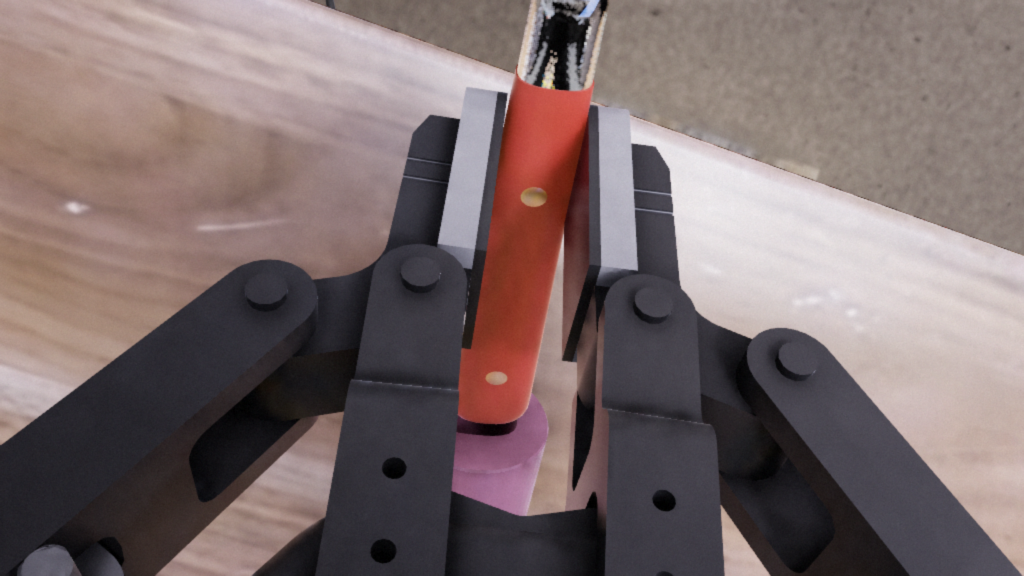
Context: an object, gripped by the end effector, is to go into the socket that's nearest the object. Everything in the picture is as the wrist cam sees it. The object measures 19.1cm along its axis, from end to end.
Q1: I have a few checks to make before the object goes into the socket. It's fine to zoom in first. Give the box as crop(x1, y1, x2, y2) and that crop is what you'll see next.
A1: crop(220, 80, 700, 560)
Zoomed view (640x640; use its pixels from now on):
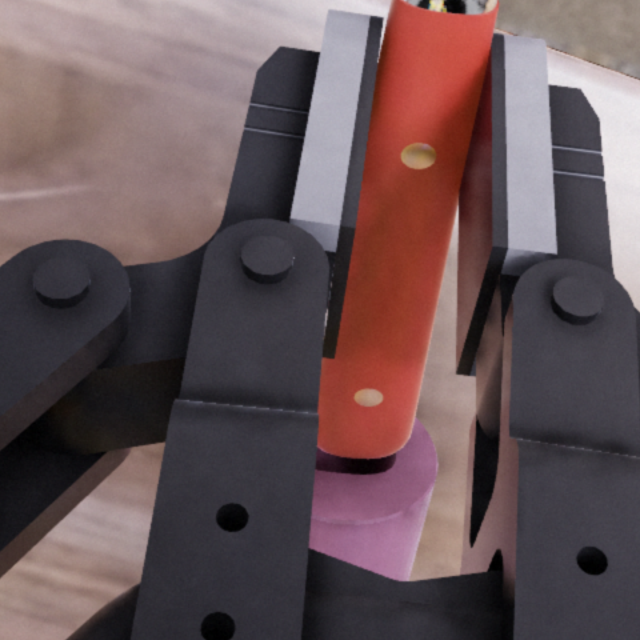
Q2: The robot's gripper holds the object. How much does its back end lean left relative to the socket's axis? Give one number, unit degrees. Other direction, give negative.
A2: 0
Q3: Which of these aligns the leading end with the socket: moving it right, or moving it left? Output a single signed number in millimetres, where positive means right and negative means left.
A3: -1.9
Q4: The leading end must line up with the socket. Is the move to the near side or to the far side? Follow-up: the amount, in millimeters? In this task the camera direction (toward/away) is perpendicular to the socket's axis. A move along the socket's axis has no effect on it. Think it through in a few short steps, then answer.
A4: Leading end at (353, 443), socket at (341, 447)
Gap along the axis ≈ 6.4 mm
Pushed straight in, it lands at (348, 471)
Its miss has a component of 22.2 px to the near side
Scale that way ≈ 4.14 px/mm
Offset = 22.2 / 4.14 = 5.4 mm
=> 5.4 mm to the far side
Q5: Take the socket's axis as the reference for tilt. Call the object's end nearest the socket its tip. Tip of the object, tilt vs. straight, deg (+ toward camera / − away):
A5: -11°
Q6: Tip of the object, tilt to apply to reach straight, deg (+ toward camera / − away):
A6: 11°
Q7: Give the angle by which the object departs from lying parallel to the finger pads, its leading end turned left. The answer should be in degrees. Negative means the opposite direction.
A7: 1
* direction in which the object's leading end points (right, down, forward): [-0.14, 0.68, 0.72]
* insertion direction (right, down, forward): [-0.17, 0.80, 0.57]
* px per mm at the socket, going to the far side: 4.1
